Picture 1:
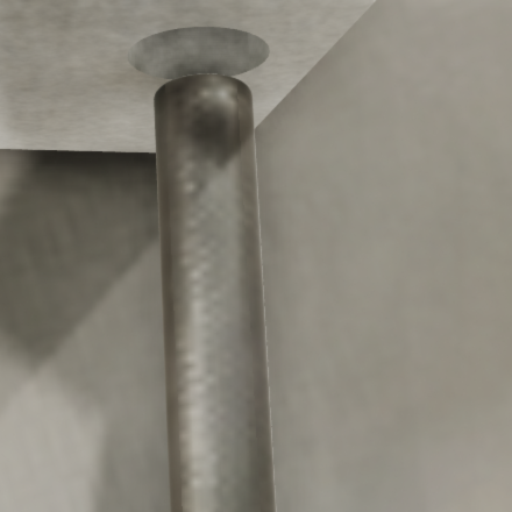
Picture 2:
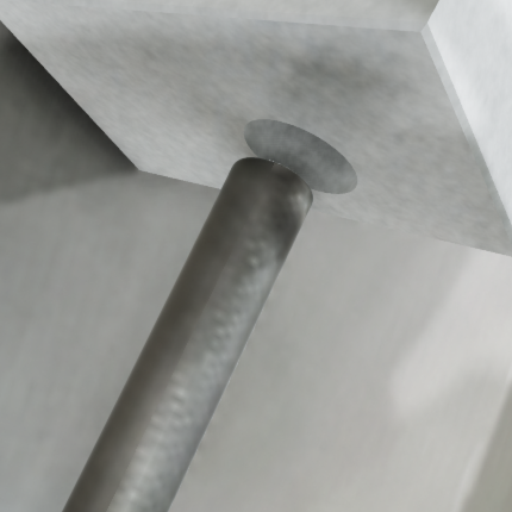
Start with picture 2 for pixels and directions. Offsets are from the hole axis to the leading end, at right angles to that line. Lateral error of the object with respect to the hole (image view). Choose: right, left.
Left

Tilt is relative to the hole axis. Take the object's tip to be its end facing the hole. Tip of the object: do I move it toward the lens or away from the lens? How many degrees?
Toward the lens, 4°

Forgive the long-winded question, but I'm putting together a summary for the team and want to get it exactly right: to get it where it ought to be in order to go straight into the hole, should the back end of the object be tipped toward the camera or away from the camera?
Away

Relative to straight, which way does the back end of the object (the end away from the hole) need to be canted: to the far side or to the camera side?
Far side

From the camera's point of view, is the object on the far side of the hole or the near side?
The far side

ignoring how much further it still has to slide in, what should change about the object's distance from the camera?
make it closer

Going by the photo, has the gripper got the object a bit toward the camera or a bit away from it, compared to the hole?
A bit away from the camera, 2.3 mm.

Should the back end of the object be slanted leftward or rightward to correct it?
It should be slanted leftward.

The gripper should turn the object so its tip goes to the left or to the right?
So the tip goes to the right.

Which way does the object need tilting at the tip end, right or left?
Right
